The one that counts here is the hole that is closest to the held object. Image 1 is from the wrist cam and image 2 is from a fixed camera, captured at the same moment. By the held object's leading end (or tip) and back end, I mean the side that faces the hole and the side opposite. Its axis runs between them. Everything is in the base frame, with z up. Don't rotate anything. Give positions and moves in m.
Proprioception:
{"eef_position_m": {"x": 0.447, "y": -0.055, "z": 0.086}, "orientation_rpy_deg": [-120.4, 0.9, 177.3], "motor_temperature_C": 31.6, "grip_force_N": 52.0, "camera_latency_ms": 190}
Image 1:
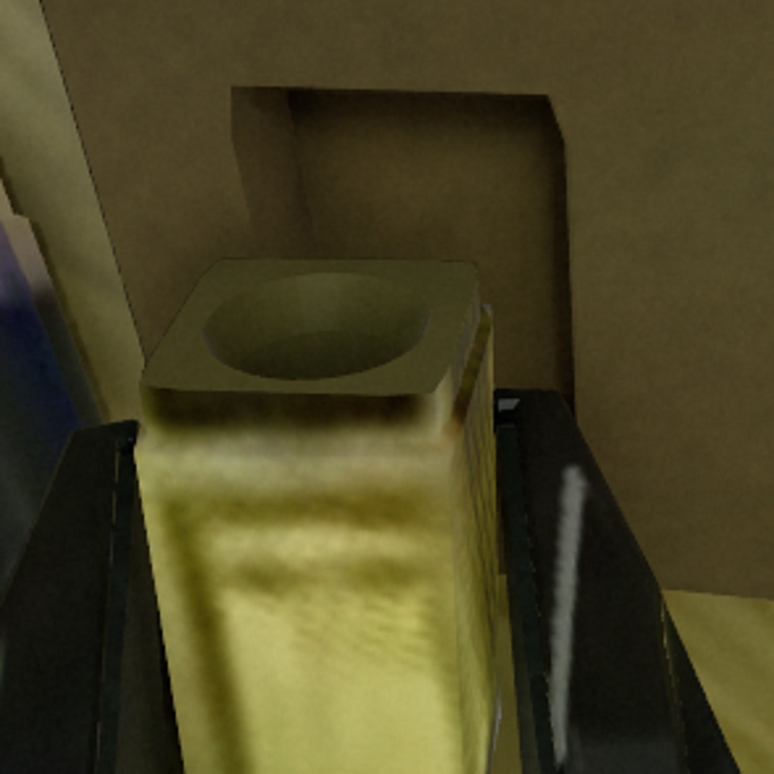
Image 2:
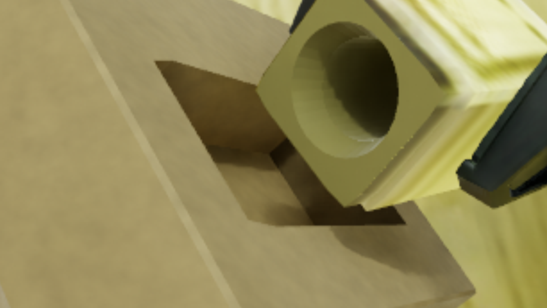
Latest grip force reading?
52.0 N
